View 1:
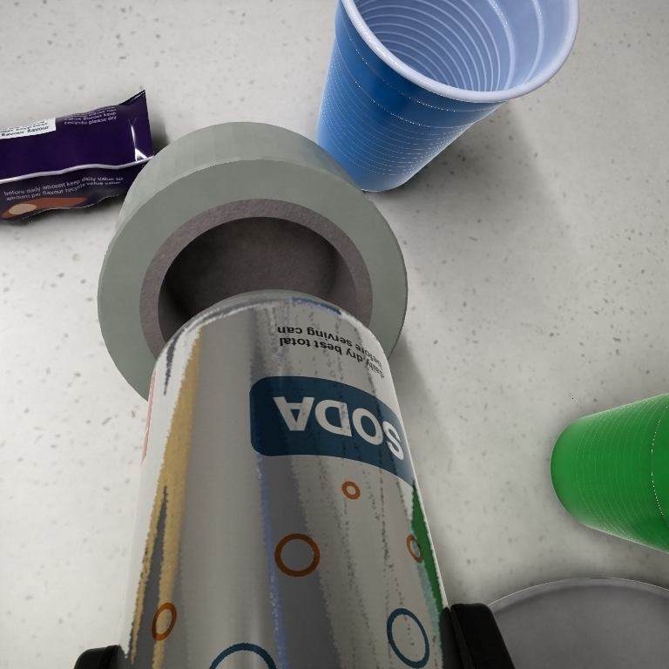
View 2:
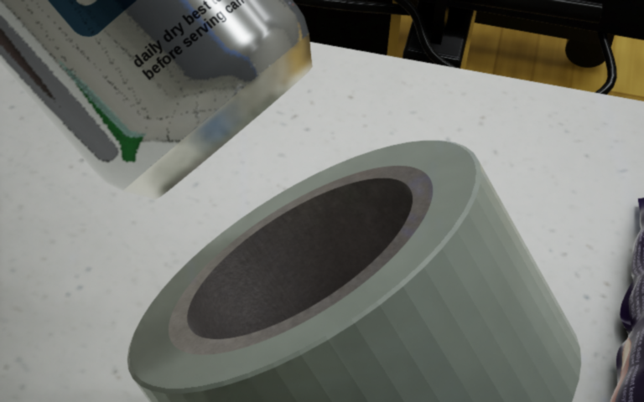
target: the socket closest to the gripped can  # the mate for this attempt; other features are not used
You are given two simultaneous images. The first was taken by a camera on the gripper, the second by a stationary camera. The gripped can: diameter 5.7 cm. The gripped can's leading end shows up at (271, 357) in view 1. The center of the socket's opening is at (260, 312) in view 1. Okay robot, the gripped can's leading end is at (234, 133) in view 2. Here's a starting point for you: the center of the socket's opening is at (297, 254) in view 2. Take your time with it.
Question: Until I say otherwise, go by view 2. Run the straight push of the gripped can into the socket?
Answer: Not yet. Swing the gripped can's rear end 8° to the right and 14° toward the viewer, pivoting on its leading end. Move the gripped can 2.5 mm to the left and 2.6 mm away from the viewer. Then guide it straight in.
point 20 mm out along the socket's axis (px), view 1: (266, 344)
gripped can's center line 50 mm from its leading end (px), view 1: (282, 539)
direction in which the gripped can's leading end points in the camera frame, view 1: [-0.12, -0.69, 0.71]
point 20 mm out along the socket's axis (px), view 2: (253, 184)
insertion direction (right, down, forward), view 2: [0.50, 0.80, 0.33]
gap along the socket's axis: 32.9 mm
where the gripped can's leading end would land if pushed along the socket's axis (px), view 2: (309, 251)
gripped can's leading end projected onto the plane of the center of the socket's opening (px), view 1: (259, 301)
